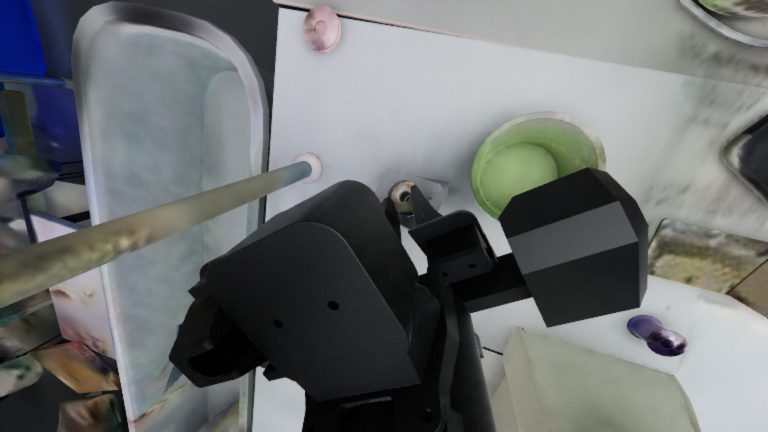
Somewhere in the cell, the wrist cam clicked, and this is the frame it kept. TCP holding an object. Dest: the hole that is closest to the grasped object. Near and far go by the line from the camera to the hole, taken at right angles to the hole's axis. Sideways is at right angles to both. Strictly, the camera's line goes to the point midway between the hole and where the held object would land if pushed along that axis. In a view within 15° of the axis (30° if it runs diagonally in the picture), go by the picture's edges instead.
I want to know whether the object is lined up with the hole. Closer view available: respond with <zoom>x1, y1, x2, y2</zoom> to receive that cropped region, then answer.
<zoom>370, 160, 470, 260</zoom>
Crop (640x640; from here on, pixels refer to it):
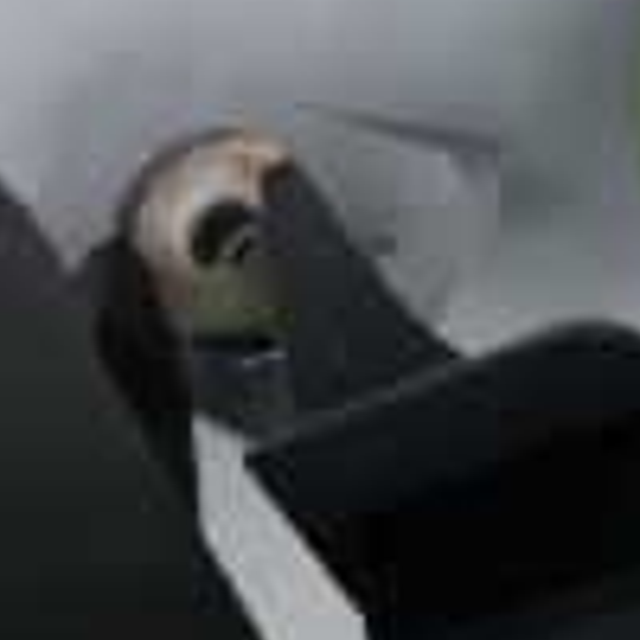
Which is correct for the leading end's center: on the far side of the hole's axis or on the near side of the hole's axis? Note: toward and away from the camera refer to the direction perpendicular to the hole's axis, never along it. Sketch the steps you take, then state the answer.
Leading end at [259, 268], hole at [195, 218]
Gap along the axis ≈ 3.3 mm
Pushed straight in, it lands at [272, 279]
Its miss has a component of 98.2 px to the near side
Scale that way ≈ 6.54 px/mm
Offset = 98.2 / 6.54 = 15.0 mm
Final answer: Near side
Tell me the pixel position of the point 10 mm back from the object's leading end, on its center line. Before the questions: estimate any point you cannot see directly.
[219, 243]
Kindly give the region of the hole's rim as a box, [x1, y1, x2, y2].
[110, 128, 285, 310]
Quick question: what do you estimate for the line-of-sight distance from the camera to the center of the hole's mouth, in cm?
22.4 cm
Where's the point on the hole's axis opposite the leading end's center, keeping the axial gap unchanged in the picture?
[182, 206]
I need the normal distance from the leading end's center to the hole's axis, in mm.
15.0
